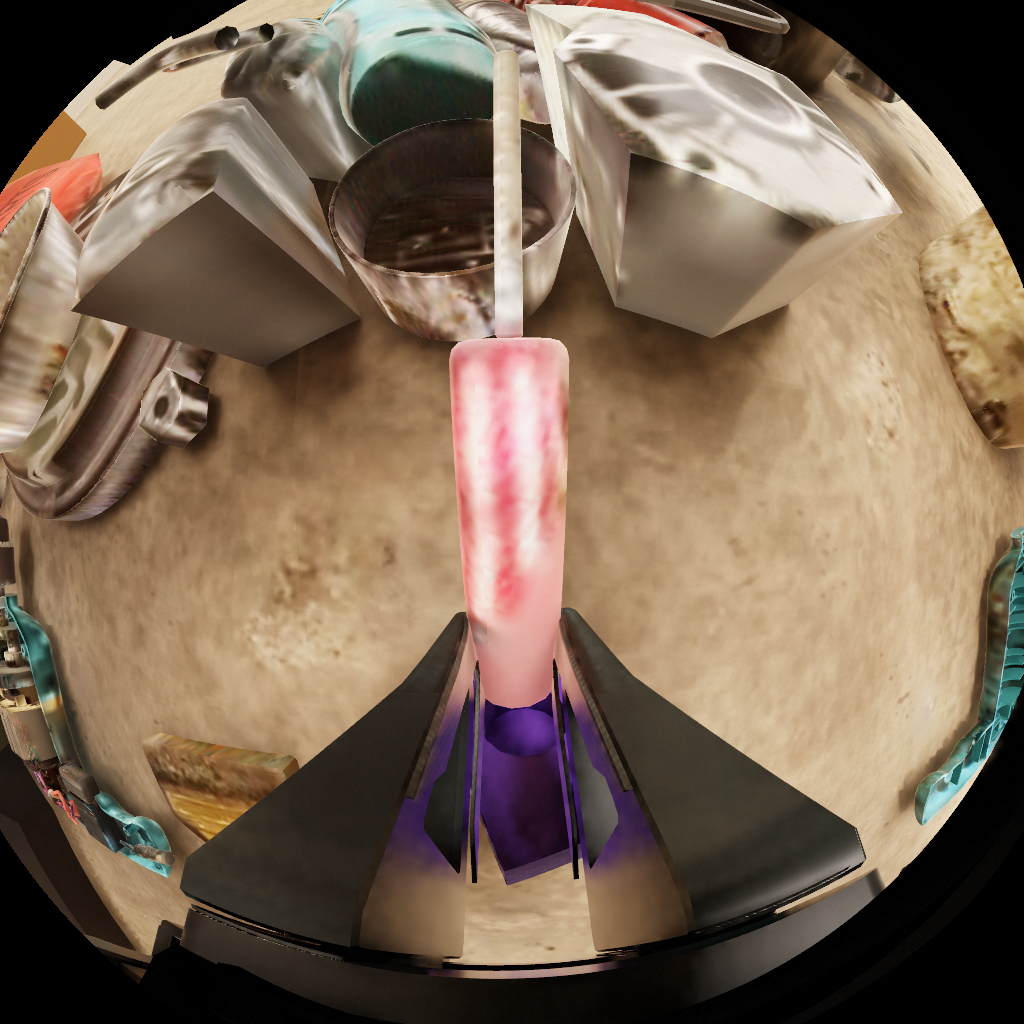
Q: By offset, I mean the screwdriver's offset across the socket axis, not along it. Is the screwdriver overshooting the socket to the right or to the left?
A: left
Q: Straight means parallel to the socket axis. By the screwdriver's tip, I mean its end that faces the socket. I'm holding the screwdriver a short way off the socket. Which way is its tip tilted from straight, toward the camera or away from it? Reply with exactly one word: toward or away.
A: toward
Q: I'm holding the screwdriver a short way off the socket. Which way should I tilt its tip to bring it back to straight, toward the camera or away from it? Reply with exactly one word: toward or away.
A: away
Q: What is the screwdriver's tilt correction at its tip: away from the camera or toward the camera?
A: The tip needs 5° away from the camera.
